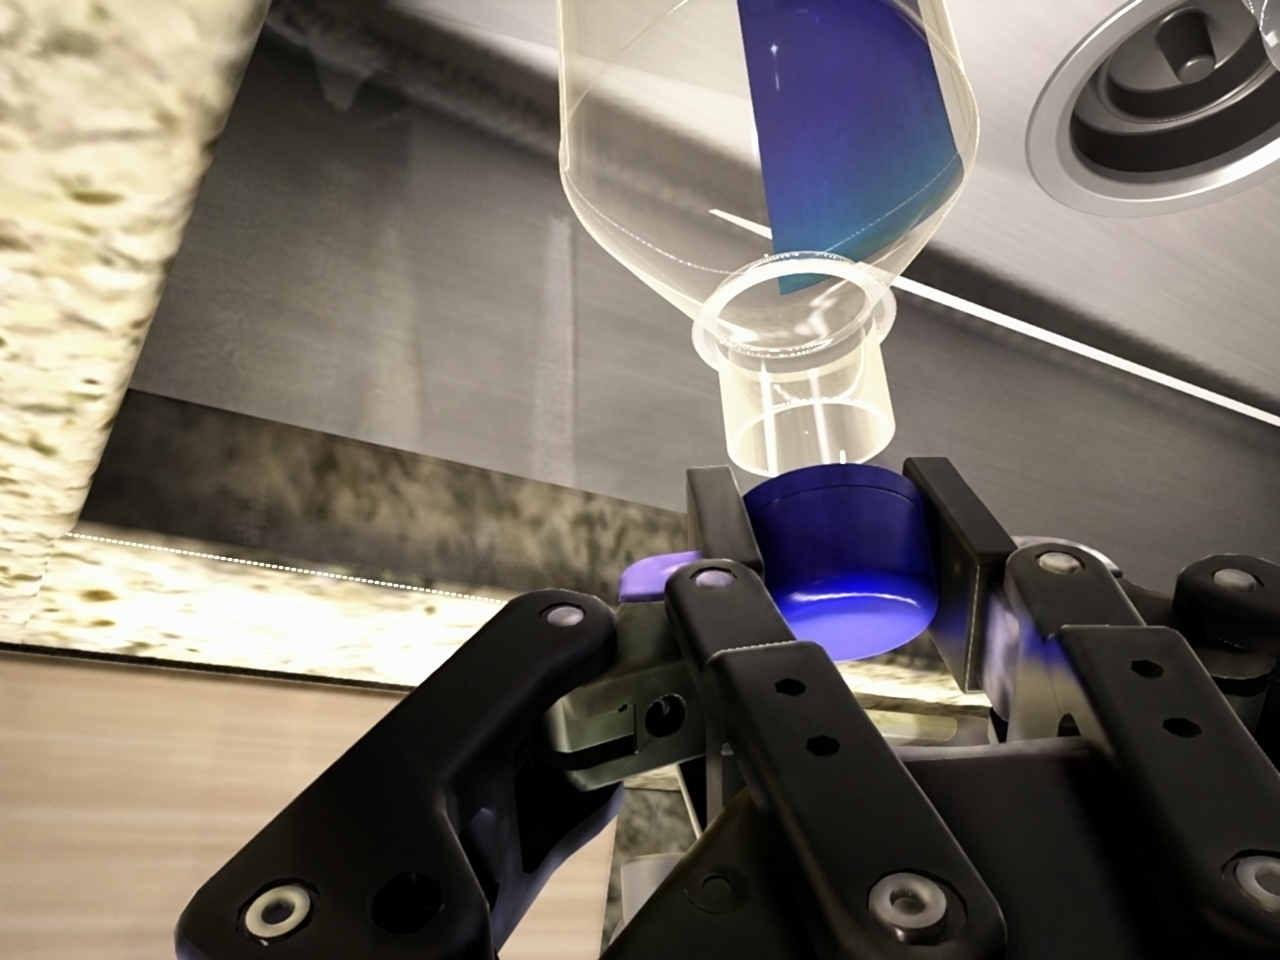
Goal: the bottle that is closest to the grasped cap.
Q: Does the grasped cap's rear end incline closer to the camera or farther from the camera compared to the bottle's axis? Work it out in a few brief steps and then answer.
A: If it were straight, the grasped cap would be seen about 66° from end-on
It's seen about 60° from end-on
Its rear end leans 66 - 60 = 6° closer to the camera, so its leading end points farther from the camera
Final answer: closer

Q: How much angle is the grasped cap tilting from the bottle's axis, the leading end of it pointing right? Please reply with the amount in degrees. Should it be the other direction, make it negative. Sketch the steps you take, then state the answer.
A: Leading end at [822, 514]
10 mm back along its center line: [832, 571]
If it were straight, that would be at [831, 573]
The difference has a component of 0.9 px right
At about 6.68 px/mm, that's 0.9 / 6.68 = 0.1 mm
Its rear end leans asin(0.1 / 10) = 1° that way, so its leading end points left
Final answer: -1

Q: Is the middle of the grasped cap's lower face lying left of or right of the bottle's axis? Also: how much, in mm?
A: 0.1 mm right

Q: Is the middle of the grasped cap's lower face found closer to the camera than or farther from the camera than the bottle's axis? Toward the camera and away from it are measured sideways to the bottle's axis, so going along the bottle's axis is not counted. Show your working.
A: Leading end at [822, 514], bottle at [810, 439]
Gap along the axis ≈ 7.9 mm
Pushed straight on, it lands at [816, 469]
Its miss has a component of 30.2 px farther from the camera
Scale that way ≈ 2.94 px/mm
Offset = 30.2 / 2.94 = 10.3 mm
Final answer: farther
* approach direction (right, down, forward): [-0.06, -0.89, 0.45]
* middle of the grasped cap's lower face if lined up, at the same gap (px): [817, 486]
